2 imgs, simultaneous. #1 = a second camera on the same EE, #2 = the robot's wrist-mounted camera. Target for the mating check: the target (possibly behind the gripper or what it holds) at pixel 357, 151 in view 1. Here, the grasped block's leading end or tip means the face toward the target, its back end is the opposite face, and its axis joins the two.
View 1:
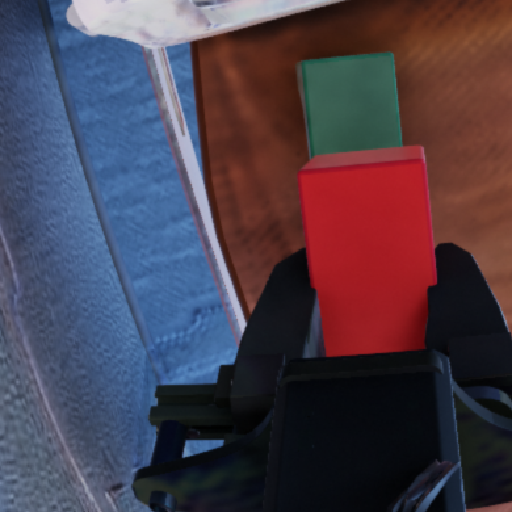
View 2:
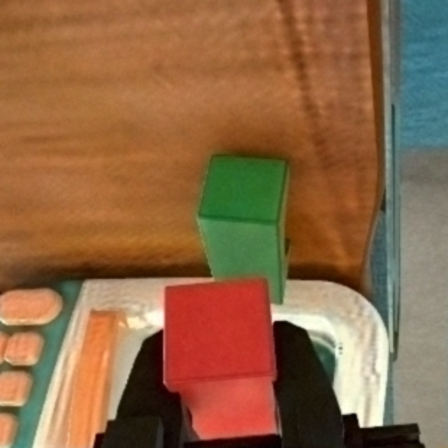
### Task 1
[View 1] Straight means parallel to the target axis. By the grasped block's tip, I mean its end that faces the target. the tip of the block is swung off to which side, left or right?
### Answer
right

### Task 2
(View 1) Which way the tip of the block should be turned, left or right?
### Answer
It should be turned to the left.

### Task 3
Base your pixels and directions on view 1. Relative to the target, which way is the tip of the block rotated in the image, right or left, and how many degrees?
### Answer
Right, 12 degrees

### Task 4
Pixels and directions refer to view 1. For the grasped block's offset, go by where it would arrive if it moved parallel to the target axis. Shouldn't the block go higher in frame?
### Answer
Yes
